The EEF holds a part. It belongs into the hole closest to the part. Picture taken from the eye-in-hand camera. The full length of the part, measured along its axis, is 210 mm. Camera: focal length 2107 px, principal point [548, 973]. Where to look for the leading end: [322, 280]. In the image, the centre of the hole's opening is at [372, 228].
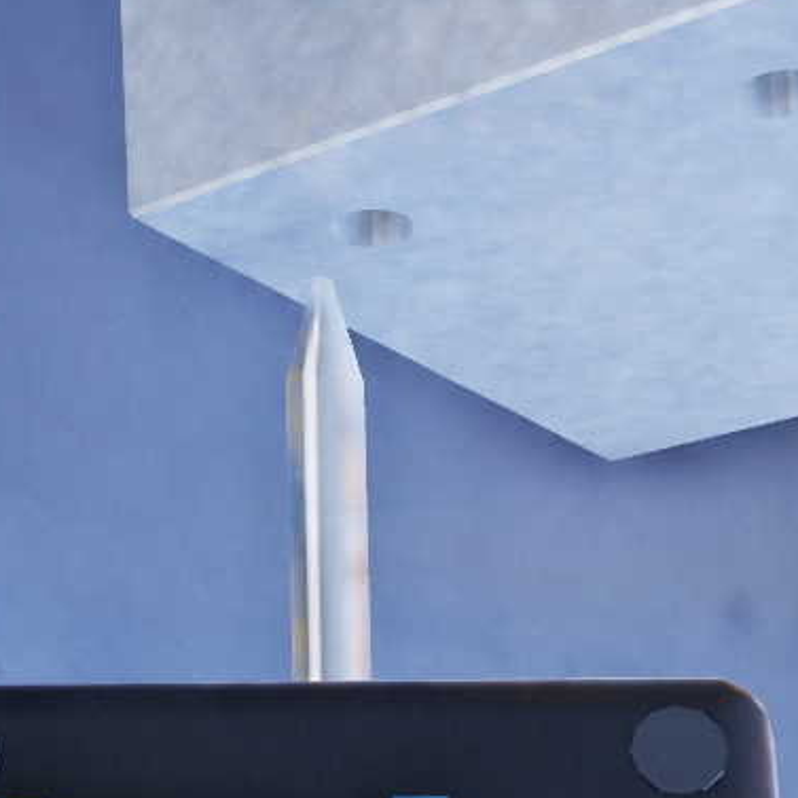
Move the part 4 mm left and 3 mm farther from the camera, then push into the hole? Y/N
No. That move goes the wrong way. Swing the part's rear end 2.1° closer to the camera, pivoting on its leading end. Shift the part 4 mm right and 3 mm farther from the camera. Then push it straight in.
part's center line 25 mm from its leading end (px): [328, 601]
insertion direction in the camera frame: [-0.05, -1.00, 0.08]
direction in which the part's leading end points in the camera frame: [-0.02, -1.00, 0.04]
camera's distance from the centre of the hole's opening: 17.7 cm
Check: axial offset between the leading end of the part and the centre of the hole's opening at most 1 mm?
no
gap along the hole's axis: 6 mm
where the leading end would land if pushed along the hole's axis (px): [319, 210]
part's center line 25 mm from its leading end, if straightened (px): [336, 598]
